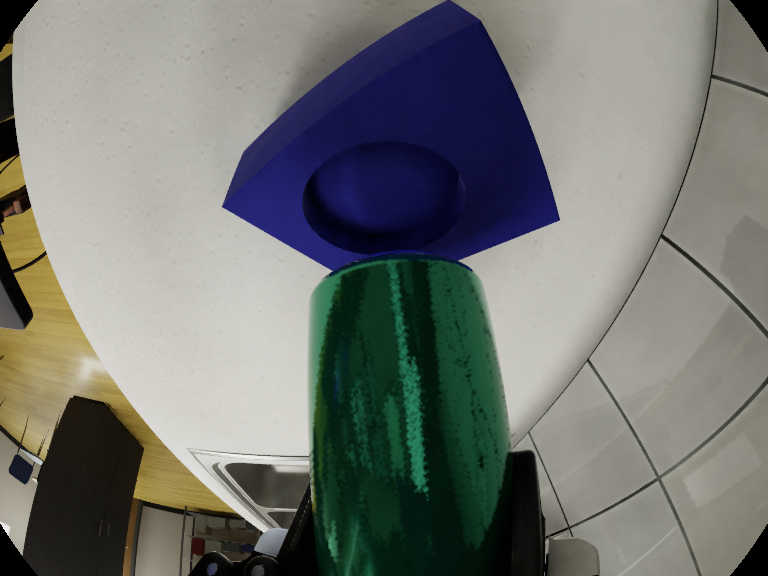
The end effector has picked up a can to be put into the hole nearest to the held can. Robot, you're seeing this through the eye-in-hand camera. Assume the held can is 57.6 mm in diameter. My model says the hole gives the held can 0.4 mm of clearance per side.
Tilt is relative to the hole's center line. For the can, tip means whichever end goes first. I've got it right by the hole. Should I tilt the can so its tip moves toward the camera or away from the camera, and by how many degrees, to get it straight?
Tip away from the camera, 2°
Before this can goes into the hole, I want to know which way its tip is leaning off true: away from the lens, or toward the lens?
Toward the lens
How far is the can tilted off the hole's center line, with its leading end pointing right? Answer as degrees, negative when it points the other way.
-1
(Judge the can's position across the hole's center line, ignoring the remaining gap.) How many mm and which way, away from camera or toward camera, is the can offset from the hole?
10.6 mm away from the camera.
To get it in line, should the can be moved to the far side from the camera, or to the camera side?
To the camera side, 10.6 mm.
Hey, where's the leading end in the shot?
(395, 287)
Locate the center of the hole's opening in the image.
(384, 208)
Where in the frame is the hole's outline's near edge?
(378, 141)
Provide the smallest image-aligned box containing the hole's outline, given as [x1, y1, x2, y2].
[302, 141, 465, 255]
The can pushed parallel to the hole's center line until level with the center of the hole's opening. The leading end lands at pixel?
(390, 227)
